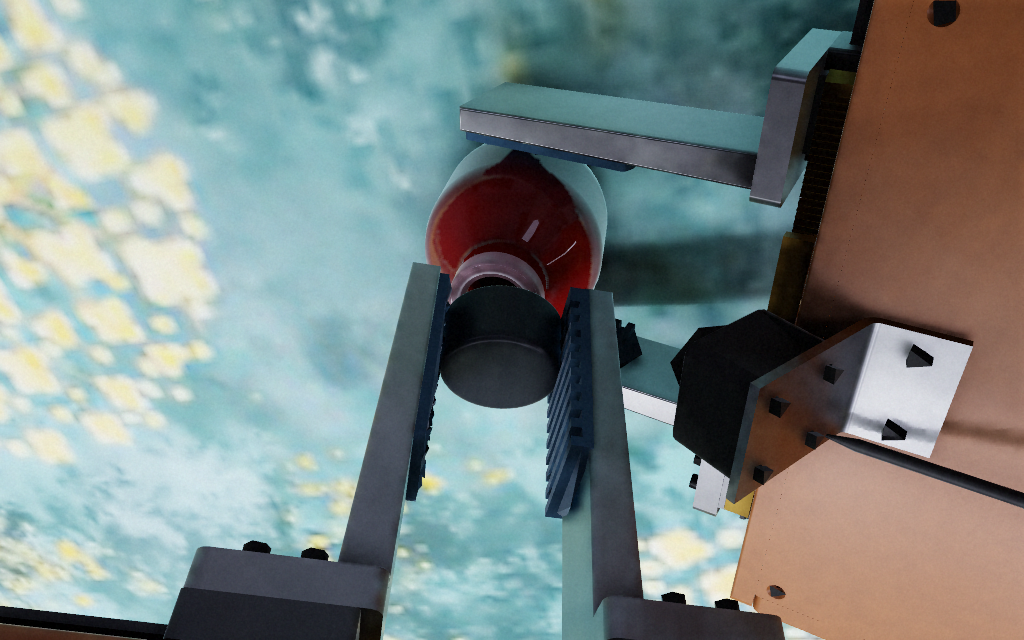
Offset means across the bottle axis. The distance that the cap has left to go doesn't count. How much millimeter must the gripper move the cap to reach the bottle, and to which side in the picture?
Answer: 3.1 mm to the left
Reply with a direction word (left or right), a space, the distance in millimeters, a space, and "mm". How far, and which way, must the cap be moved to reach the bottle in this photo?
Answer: left 3.1 mm
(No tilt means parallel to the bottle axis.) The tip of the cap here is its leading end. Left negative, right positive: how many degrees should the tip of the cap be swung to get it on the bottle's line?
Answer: 10°
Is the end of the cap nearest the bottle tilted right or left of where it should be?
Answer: left
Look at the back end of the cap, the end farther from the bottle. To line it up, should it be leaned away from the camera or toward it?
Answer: Toward it
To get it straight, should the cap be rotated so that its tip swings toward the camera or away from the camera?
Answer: Away from the camera
